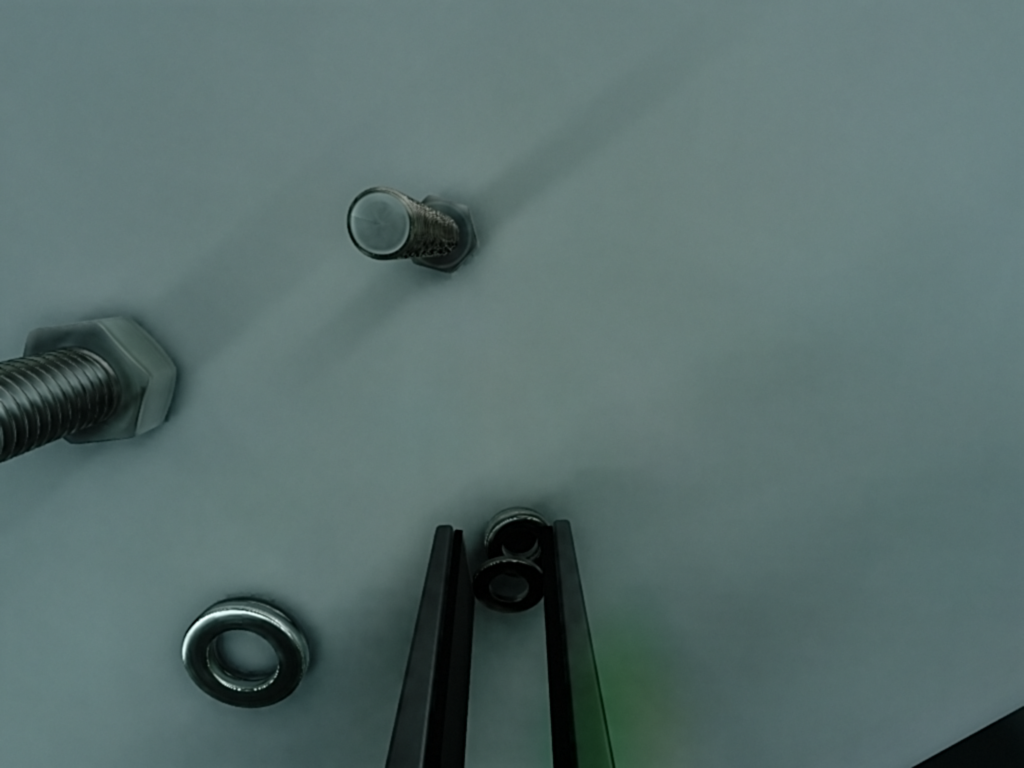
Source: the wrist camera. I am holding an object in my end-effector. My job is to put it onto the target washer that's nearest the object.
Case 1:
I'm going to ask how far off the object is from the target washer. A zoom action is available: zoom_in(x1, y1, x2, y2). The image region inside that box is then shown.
zoom_in(420, 480, 610, 670)
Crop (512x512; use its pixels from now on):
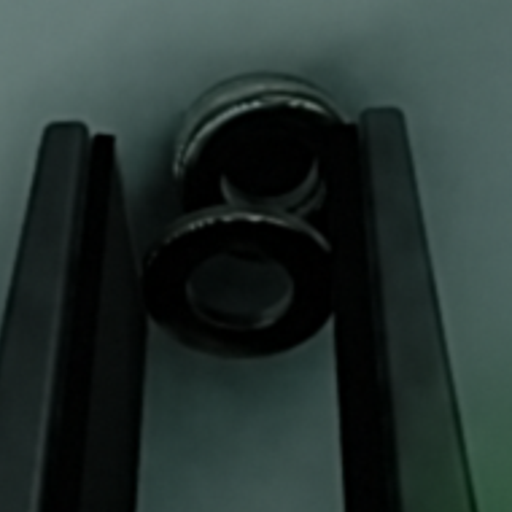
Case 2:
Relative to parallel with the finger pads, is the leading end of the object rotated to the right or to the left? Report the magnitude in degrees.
Hard to tell from this view: somewhere between 13° left and 19° right. I'd look again from closer, or from another side.
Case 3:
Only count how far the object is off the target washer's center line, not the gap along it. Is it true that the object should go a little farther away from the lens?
No
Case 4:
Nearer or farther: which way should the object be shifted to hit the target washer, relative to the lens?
Nearer
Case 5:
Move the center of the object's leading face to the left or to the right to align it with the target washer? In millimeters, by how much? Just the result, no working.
3 mm right
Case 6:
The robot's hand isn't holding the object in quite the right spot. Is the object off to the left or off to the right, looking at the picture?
It's off to the left.
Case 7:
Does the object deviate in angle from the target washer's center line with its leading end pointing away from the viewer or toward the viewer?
toward
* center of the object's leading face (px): (240, 275)
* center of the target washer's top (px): (272, 183)
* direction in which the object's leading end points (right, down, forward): [0.01, -0.44, 0.90]
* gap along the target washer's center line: 5 mm
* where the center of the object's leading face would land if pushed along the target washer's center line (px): (240, 243)
